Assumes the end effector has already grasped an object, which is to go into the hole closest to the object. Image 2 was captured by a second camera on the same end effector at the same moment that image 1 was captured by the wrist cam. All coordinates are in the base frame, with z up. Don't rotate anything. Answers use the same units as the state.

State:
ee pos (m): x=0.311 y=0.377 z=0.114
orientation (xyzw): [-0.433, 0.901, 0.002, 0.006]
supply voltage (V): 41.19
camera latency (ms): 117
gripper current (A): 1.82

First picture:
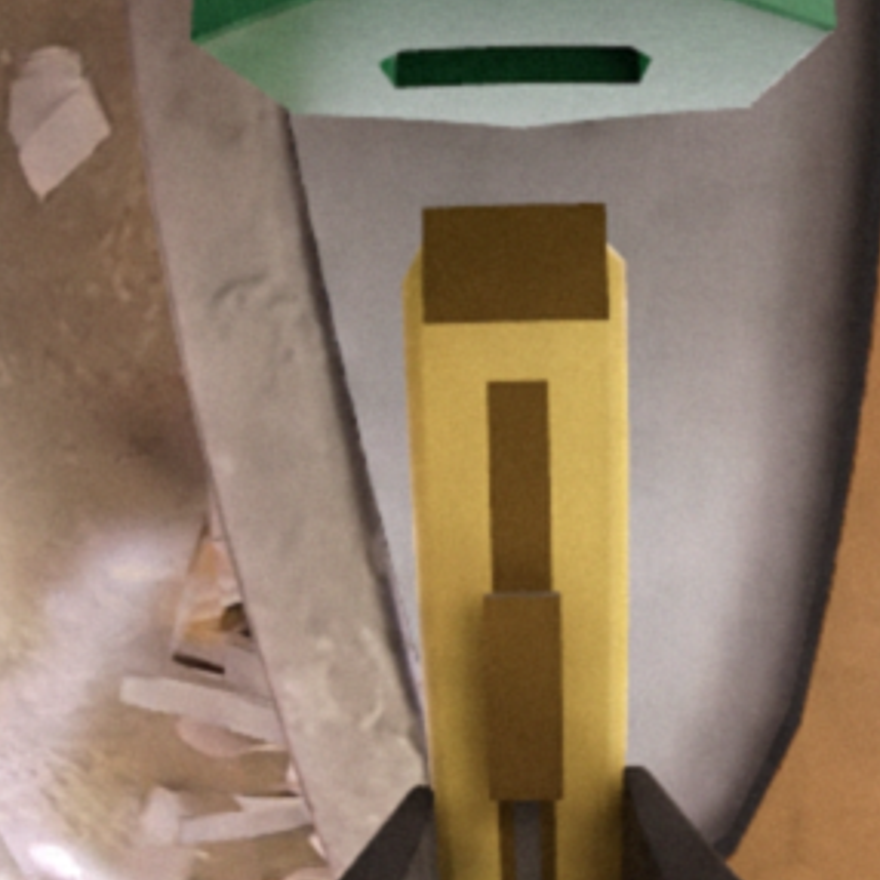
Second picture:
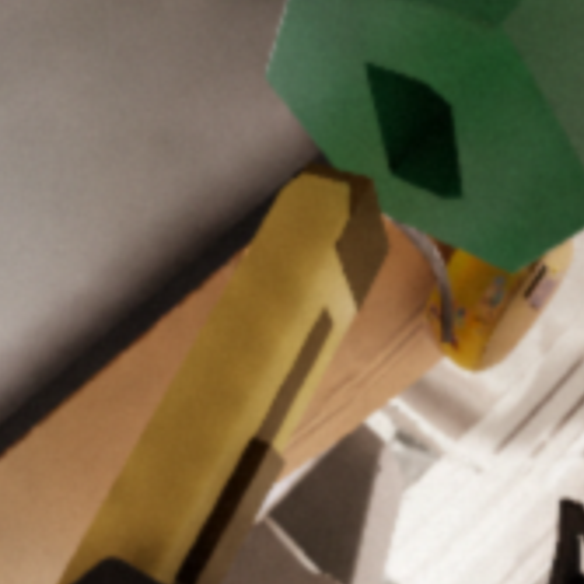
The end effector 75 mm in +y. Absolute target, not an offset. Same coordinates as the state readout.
x=0.311 y=0.452 z=0.114
